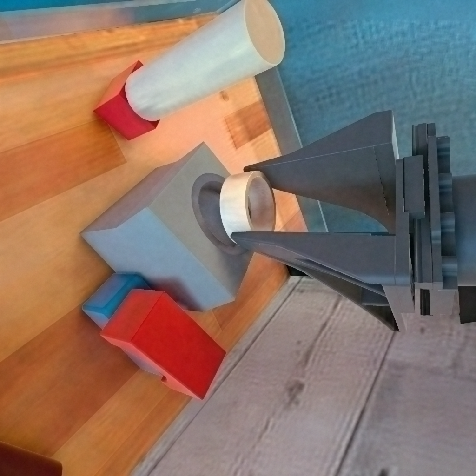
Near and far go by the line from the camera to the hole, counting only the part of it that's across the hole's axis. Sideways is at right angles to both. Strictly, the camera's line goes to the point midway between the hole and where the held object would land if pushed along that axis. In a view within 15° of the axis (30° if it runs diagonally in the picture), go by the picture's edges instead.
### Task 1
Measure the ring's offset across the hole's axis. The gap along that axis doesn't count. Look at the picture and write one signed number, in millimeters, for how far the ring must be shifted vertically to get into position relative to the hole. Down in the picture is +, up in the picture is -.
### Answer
-2 mm
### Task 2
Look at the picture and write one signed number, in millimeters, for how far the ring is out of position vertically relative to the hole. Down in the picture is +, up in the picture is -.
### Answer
+2 mm
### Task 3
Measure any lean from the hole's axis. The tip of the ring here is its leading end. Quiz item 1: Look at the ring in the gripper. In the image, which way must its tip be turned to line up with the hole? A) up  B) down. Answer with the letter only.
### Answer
B
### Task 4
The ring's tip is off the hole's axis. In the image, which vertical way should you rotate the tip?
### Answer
Down
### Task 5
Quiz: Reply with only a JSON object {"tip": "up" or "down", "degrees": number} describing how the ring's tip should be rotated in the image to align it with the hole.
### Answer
{"tip": "down", "degrees": 19}
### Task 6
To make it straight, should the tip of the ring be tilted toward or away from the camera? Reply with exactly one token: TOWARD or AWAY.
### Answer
AWAY
